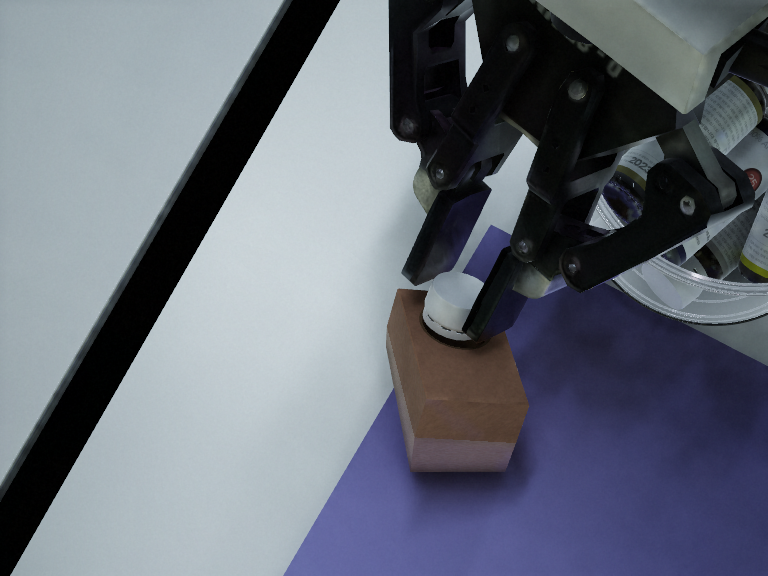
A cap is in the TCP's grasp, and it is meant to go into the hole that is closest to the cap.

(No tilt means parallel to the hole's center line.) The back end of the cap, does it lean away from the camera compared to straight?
Yes

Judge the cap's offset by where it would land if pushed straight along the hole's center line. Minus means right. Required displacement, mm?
-1.6 mm

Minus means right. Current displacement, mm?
1.6 mm

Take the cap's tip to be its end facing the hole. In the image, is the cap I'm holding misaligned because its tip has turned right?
No

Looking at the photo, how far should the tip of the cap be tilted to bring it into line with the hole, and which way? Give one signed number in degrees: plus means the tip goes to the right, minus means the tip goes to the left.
2.0°

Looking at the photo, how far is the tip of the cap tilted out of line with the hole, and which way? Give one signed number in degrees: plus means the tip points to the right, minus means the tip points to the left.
-2.0°
